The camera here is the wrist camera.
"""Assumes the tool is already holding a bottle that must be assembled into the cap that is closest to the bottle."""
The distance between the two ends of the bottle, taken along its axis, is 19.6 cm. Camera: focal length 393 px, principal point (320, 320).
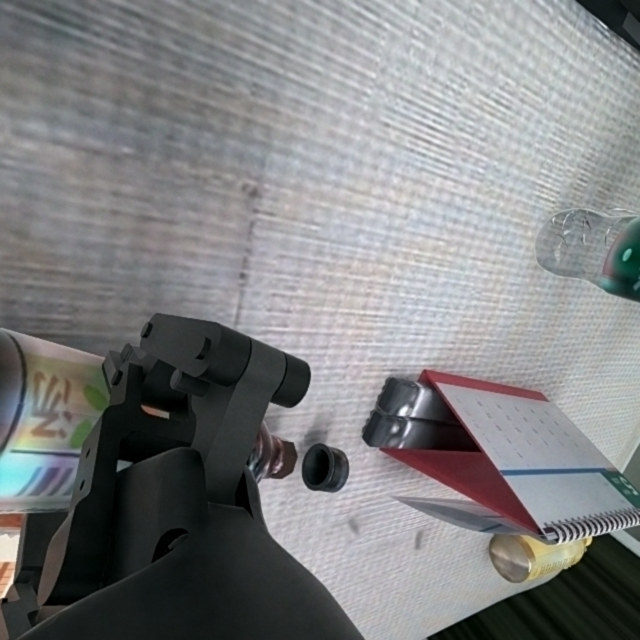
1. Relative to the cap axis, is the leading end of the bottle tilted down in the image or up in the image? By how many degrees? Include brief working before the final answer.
Leading end at (282, 458)
50 mm back along its center line: (222, 449)
If it were straight, that would be at (215, 443)
The difference has a component of 4.8 px down in the image
At about 1.9 px/mm, that's 4.8 / 1.9 = 2.5 mm
Its rear end leans asin(2.5 / 50) = 3° that way, so its leading end points up in the image
So: Up, 3°

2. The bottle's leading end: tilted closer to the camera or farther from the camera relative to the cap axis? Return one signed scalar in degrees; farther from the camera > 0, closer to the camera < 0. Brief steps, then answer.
If it were straight, the bottle would be seen about 52° from end-on
It's seen about 43° from end-on
Its rear end leans 52 - 43 = 9° closer to the camera, so its leading end points farther from the camera
So: 9
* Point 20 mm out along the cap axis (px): (295, 461)
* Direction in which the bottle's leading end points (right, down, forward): [0.60, 0.35, 0.72]
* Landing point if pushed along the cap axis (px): (315, 465)
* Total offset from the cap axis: 1.9 mm
